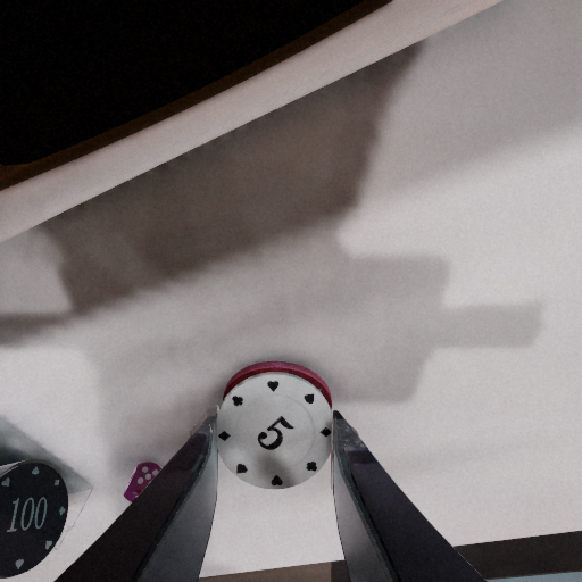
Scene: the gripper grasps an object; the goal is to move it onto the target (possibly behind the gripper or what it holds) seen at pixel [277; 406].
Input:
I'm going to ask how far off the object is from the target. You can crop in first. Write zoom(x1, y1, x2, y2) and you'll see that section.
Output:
zoom(130, 310, 350, 530)
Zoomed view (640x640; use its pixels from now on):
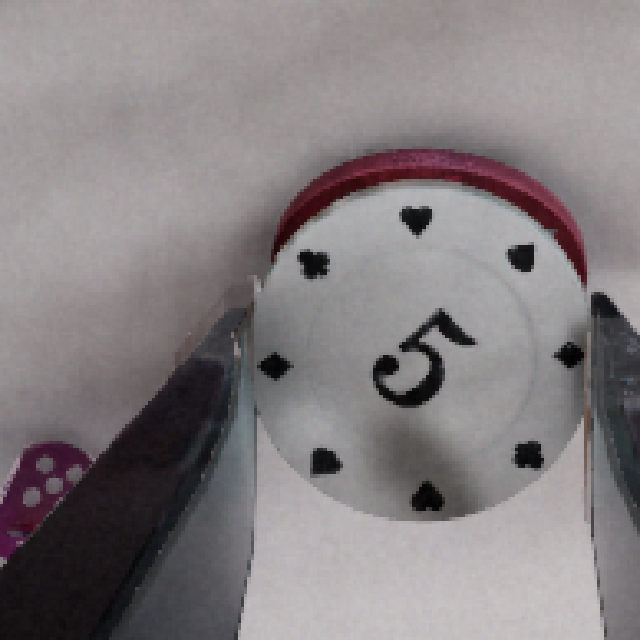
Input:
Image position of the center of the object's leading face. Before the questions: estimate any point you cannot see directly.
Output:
[422, 344]
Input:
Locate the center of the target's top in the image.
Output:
[428, 280]
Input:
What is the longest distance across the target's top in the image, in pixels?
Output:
318
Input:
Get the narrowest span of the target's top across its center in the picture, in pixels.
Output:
210
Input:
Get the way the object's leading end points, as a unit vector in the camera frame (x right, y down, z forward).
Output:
[-0.01, -0.09, 1.00]
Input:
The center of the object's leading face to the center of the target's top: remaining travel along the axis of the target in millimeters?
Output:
9 mm
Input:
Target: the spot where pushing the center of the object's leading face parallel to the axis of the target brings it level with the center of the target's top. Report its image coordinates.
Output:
[427, 278]
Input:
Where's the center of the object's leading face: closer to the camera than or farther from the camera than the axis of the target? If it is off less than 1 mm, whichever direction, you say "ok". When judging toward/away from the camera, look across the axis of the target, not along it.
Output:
ok
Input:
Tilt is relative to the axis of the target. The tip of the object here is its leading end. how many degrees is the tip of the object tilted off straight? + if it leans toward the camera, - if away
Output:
-27°
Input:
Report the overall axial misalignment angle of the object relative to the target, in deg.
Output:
27
